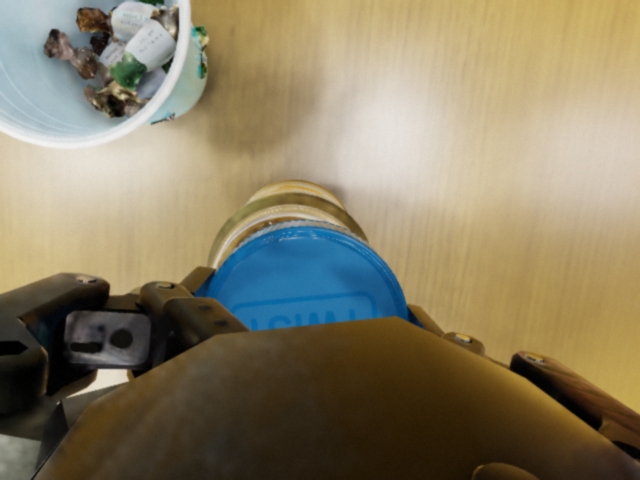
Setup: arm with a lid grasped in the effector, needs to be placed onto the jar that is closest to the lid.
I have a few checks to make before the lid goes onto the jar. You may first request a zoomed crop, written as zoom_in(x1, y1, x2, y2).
zoom_in(160, 150, 490, 480)
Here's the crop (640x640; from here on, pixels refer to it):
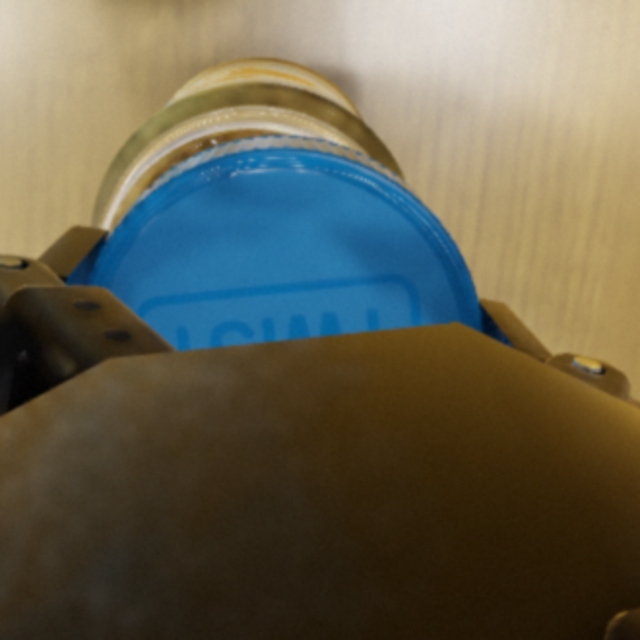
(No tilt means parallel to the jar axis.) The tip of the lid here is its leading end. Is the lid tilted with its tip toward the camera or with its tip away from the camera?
It's tilted 4° with its tip away from the camera.
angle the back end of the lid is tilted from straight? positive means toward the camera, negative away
+4°
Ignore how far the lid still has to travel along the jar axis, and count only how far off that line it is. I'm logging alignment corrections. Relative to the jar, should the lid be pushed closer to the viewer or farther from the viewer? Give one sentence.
It should be pushed closer to the viewer.
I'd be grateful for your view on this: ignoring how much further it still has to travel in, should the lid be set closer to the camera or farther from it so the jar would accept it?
closer
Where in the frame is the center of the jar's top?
(252, 276)
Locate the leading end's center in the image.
(279, 320)
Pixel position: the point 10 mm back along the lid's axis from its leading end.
(280, 336)
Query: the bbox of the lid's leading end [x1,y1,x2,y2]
[92, 134, 463, 496]
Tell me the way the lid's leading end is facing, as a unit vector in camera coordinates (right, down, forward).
[-0.04, -0.13, 0.99]
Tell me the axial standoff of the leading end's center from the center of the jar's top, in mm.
10 mm
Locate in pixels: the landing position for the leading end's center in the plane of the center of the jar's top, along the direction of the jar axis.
(279, 304)
